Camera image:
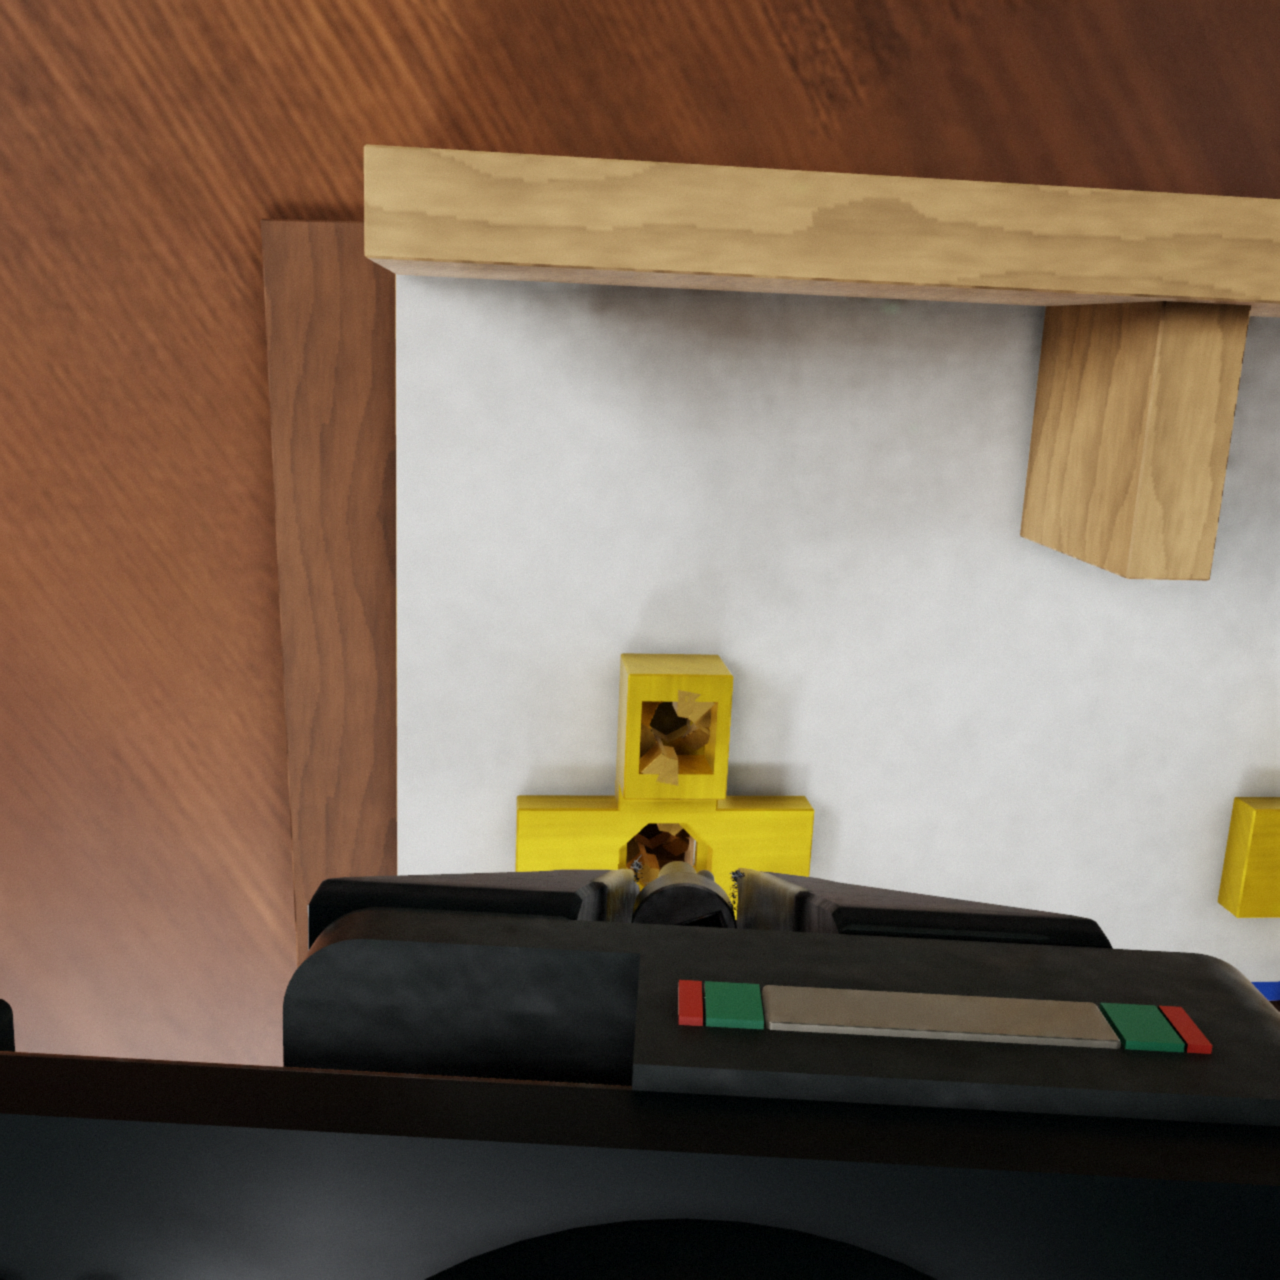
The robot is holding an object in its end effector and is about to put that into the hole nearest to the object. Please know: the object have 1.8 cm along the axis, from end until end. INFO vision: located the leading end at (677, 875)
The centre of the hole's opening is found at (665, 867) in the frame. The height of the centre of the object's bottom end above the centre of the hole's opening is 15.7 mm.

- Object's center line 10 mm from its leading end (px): (680, 905)
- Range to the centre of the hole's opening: 20.7 cm
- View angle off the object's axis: 25°
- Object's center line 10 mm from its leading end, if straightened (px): (687, 905)
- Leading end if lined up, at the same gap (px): (678, 910)
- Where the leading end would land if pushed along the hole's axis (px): (663, 834)
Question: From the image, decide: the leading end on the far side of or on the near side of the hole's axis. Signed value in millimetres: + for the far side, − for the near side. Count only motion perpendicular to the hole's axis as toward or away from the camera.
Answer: -5.5
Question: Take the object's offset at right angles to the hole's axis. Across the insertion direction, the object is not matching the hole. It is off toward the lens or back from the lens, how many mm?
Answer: Toward the lens, 5.5 mm.
